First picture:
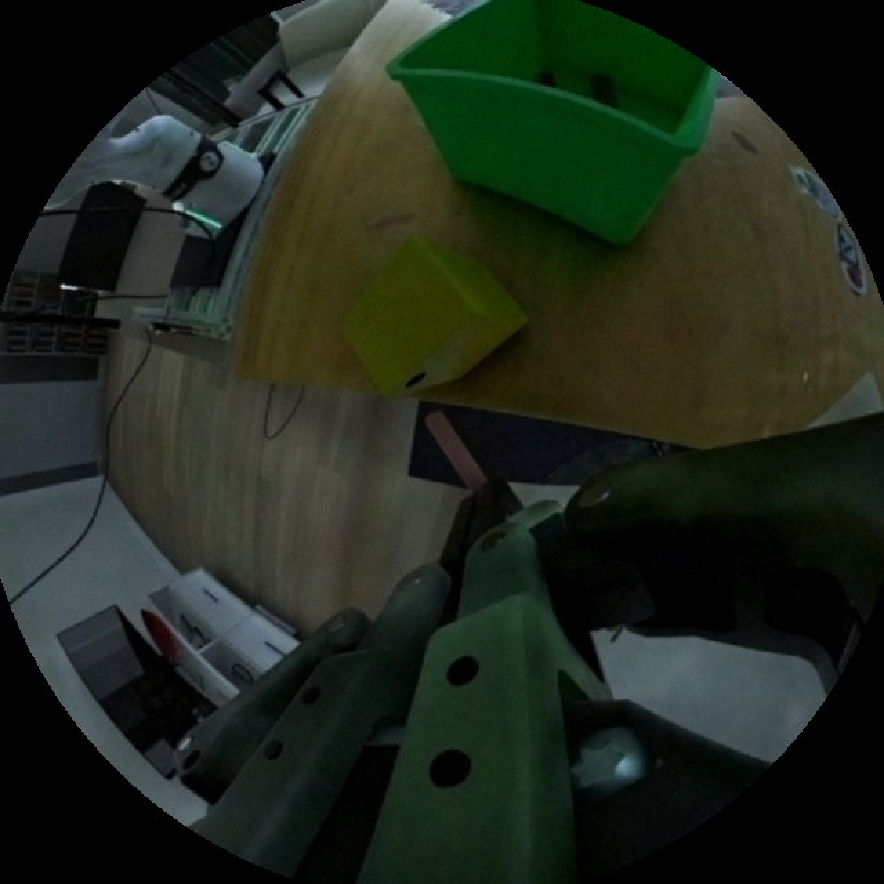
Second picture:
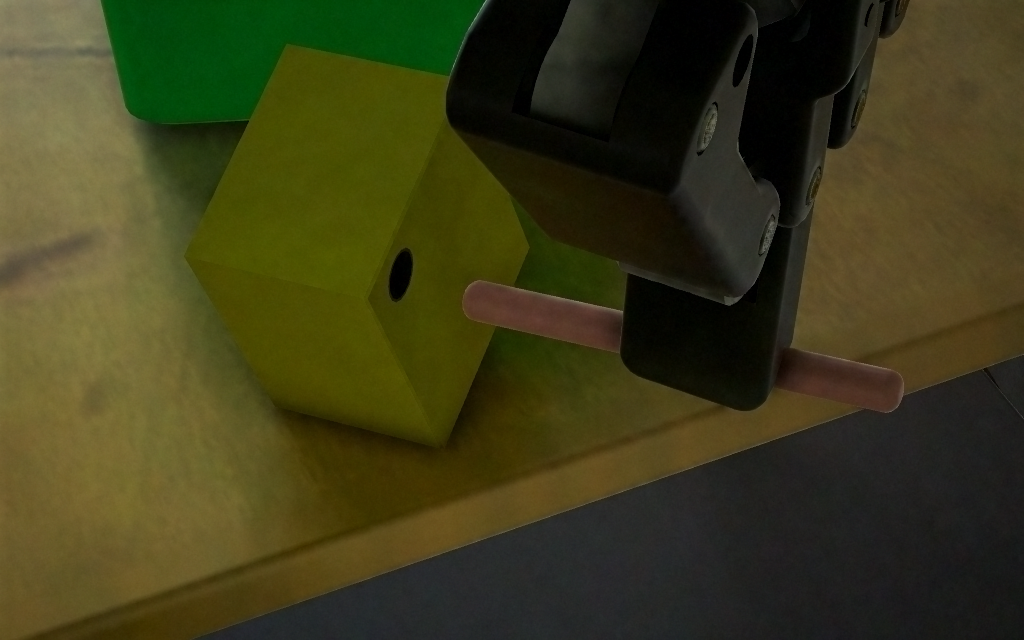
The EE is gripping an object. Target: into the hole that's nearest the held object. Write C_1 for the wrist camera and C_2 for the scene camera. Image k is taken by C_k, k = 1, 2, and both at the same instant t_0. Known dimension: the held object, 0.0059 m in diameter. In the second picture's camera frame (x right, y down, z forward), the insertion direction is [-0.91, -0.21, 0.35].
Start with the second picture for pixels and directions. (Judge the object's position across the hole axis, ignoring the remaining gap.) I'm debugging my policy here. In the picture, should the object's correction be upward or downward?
Upward

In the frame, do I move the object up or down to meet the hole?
up

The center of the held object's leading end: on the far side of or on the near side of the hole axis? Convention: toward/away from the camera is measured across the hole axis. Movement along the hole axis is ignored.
near side

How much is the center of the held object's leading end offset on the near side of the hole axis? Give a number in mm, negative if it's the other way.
1.6

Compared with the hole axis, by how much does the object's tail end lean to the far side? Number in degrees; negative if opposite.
-1

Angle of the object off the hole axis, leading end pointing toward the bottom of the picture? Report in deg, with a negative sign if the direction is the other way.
1

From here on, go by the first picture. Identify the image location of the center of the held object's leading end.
(431, 414)

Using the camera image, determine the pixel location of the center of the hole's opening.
(416, 379)

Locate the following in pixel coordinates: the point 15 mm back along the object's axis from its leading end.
(458, 455)

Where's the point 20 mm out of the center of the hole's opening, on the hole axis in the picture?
(452, 433)

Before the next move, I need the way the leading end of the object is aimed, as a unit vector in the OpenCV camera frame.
[-0.55, -0.83, 0.07]

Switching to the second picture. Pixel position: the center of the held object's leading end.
(466, 298)

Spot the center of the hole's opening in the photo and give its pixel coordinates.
(400, 275)

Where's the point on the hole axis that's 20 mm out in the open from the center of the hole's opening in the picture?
(524, 303)

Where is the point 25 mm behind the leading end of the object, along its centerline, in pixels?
(625, 333)

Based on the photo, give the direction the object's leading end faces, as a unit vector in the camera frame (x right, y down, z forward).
[-0.91, -0.20, 0.37]

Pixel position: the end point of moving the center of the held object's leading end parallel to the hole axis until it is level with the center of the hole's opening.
(394, 281)

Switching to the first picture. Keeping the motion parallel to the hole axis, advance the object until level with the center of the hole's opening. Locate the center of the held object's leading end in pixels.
(410, 383)

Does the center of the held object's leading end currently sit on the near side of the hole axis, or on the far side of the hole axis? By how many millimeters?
0.2 mm to the far side
